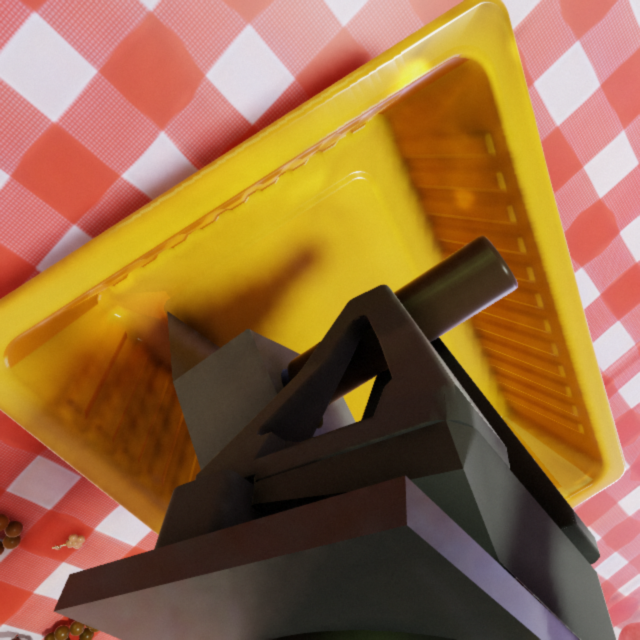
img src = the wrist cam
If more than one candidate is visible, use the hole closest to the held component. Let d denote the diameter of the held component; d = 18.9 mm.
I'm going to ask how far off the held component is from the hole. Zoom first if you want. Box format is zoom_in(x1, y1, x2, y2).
zoom_in(230, 210, 500, 480)
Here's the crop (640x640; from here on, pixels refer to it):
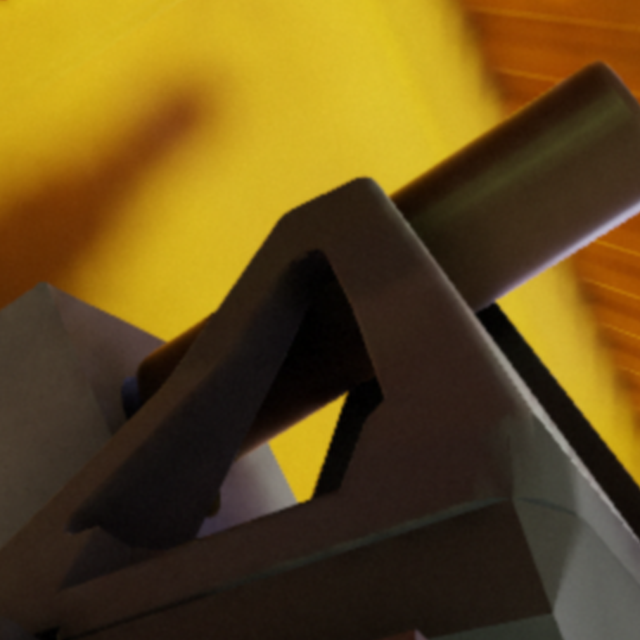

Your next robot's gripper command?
Tilt the held component's back end 2° away from the camera, pivoting on its leading end. Shift the held component 2.9 mm down in the image and 2.1 mm away from the camera. Then guide it straight in.
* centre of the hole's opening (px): [172, 445]
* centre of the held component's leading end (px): [174, 419]
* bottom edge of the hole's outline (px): [216, 515]
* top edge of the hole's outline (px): [128, 376]
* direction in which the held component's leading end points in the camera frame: [-0.80, 0.54, 0.27]
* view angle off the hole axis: 70°
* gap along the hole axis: 3.2 mm
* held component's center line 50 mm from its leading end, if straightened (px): [478, 219]
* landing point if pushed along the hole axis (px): [156, 430]
